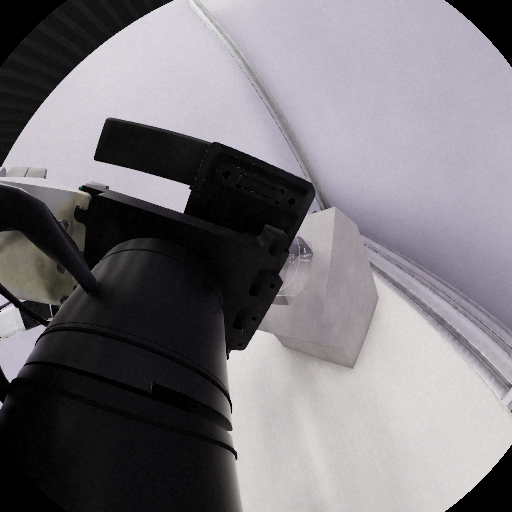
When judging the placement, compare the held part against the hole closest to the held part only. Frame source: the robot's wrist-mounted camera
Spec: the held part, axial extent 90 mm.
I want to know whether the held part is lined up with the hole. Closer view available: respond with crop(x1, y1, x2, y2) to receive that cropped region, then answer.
crop(240, 200, 390, 350)
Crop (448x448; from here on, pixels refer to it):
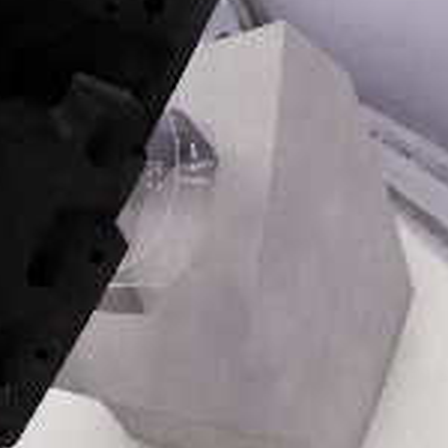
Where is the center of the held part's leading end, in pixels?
[142, 184]
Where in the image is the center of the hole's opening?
[132, 209]
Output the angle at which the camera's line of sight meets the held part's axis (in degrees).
51°
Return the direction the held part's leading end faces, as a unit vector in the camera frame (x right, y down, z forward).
[0.84, 0.19, 0.50]
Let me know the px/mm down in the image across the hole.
3.0
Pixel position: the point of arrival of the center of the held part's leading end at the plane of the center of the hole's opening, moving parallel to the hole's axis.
[173, 198]
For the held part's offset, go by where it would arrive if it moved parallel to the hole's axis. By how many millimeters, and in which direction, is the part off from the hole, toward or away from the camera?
17.3 mm toward the camera
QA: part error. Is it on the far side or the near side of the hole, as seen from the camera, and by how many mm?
Near side, 17.3 mm
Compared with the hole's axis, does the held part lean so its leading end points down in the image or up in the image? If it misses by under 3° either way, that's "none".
Up
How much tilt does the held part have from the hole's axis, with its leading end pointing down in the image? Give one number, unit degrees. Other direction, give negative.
-9
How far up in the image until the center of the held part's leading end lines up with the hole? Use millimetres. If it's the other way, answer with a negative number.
-8.5
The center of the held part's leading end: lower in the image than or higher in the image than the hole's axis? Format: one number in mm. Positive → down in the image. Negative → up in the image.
-8.5
